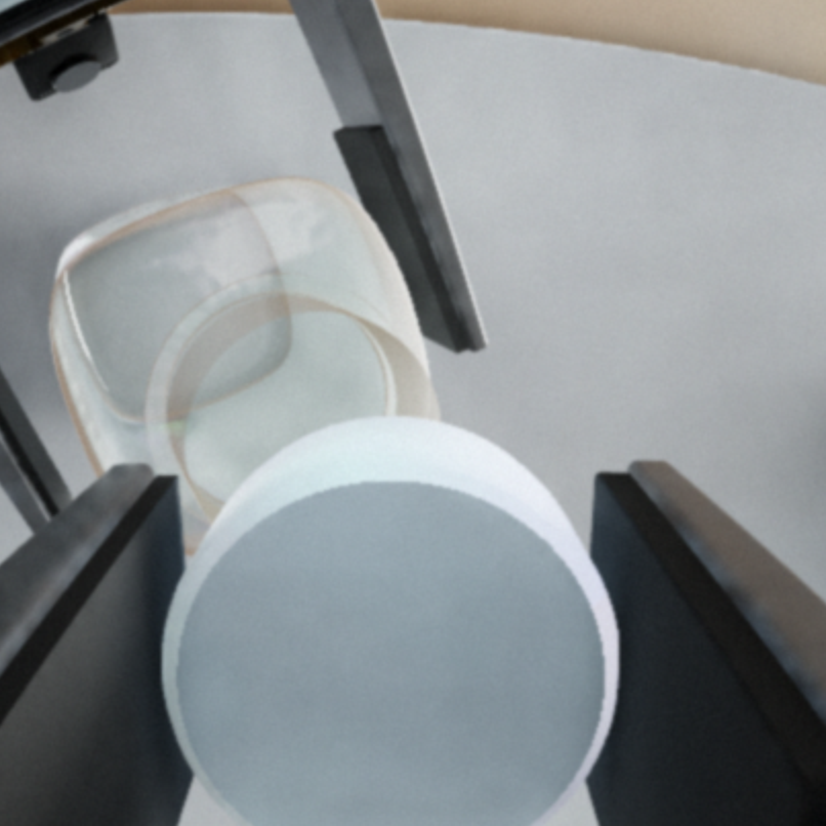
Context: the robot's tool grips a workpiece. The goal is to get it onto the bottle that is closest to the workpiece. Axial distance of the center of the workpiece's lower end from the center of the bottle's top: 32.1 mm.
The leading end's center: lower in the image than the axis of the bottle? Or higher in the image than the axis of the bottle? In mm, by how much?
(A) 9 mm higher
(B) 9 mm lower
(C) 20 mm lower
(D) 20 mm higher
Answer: B

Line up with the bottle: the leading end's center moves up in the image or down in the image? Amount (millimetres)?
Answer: 9 mm up

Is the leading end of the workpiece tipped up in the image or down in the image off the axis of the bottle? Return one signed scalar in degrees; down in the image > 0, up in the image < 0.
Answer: 4

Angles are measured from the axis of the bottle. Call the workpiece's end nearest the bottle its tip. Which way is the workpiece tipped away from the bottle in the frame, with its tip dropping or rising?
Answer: dropping
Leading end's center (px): (392, 605)
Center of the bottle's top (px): (317, 442)
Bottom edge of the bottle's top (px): (318, 567)
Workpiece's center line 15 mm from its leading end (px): (391, 666)
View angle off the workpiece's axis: 20 deg
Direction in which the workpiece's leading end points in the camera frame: [0.05, -0.35, 0.94]
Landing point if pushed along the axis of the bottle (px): (314, 508)
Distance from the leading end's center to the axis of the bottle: 9 mm
